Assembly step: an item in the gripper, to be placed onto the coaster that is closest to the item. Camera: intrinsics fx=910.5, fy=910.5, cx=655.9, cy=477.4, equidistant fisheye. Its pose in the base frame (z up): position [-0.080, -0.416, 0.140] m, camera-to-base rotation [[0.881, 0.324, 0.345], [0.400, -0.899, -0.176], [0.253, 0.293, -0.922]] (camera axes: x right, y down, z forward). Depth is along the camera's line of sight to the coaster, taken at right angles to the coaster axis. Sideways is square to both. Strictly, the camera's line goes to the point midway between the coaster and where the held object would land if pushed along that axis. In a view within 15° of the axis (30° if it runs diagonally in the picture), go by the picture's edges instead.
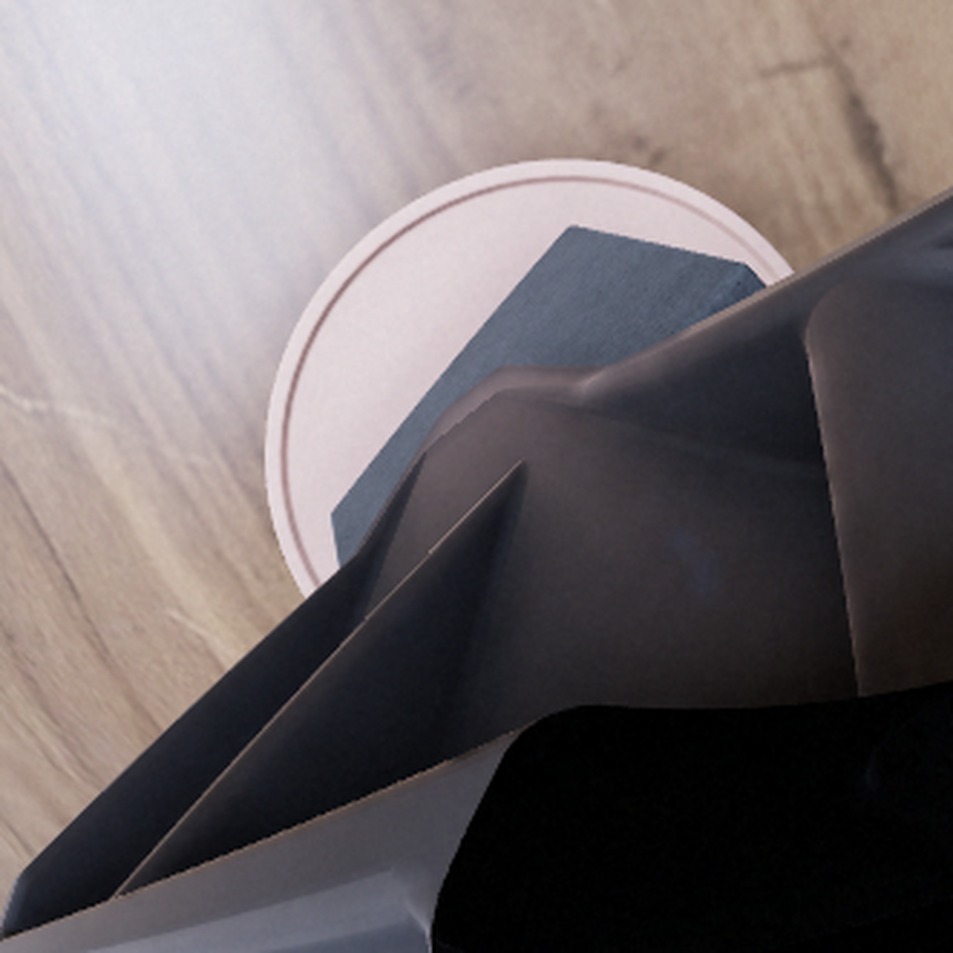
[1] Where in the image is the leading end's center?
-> (575, 473)
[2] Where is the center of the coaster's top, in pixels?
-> (568, 465)
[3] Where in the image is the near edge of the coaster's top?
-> (424, 214)
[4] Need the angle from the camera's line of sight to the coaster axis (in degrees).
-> 18.9
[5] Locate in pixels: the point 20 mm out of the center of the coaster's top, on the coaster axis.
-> (591, 506)
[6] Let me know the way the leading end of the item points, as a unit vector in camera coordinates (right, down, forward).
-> [-0.38, -0.32, 0.87]
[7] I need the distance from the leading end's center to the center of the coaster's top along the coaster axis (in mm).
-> 7.2
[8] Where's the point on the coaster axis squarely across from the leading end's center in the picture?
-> (575, 479)
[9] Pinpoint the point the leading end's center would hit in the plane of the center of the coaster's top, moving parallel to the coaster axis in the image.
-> (567, 460)
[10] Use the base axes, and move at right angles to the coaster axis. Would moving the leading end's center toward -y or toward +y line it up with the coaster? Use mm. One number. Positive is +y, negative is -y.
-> -0.8
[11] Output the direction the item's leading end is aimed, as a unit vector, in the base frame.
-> [-0.14, -0.02, -0.99]
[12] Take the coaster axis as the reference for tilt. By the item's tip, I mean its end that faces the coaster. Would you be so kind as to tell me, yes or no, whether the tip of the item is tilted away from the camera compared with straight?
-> No
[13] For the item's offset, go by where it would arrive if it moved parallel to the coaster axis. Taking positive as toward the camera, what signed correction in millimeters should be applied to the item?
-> -0.8 mm
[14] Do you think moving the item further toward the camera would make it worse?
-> Yes
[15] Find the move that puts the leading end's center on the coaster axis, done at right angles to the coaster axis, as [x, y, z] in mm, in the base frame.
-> [0.4, -0.8, 0.0]
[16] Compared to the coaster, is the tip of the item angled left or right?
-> Left.
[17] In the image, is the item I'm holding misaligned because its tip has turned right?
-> No
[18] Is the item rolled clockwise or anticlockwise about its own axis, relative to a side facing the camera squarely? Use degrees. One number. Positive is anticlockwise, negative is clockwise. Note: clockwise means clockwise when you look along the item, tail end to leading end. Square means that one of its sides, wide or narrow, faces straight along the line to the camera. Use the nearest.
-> 6.6
